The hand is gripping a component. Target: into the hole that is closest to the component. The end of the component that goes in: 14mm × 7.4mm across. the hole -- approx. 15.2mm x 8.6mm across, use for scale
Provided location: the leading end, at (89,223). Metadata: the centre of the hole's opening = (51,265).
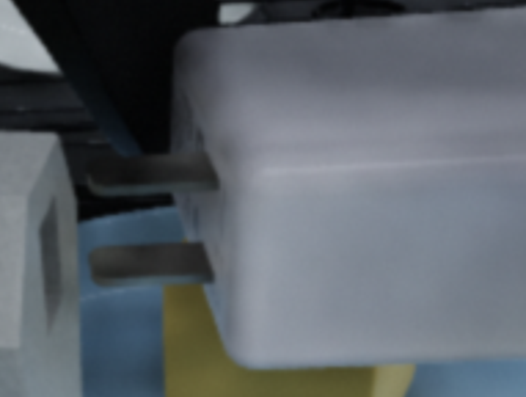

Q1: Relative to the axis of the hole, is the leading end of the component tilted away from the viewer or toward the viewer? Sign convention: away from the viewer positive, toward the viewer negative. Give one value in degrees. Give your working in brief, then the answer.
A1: If it were straight, the component would be seen about 80° from end-on
It's seen about 93° from end-on
Its rear end leans 93 - 80 = 13° away from the viewer, so its leading end points toward the viewer
So: -13
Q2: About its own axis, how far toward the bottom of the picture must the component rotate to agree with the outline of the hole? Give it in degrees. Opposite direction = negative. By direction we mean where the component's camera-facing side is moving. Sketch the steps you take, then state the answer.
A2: Across its leading end, its midline runs from (88,172) to (90,271)
Matched to the hole, that would run from (88,171) to (90,271)
So it's rolled about 0°
So: 0
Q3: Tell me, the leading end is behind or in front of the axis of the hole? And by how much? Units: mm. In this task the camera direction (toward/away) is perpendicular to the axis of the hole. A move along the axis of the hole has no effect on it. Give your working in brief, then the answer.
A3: Leading end at (89,223), hole at (51,265)
Gap along the axis ≈ 4.0 mm
Pushed straight in, it lands at (57,221)
Its miss has a component of 2.7 px away from the viewer
Scale that way ≈ 1.77 px/mm
Offset = 2.7 / 1.77 = 1.5 mm
So: 1.5 mm behind
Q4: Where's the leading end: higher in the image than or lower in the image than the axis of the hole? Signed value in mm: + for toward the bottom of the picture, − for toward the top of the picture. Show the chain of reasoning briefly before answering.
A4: Leading end at (89,223), hole at (51,265)
Gap along the axis ≈ 4.0 mm
Pushed straight in, it lands at (57,221)
Its miss has a component of 43.9 px toward the top of the picture
Scale that way ≈ 8.28 px/mm
Offset = 43.9 / 8.28 = 5.3 mm
So: -5.3
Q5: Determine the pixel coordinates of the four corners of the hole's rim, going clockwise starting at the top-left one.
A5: (55,192), (62,296), (47,337), (38,229)
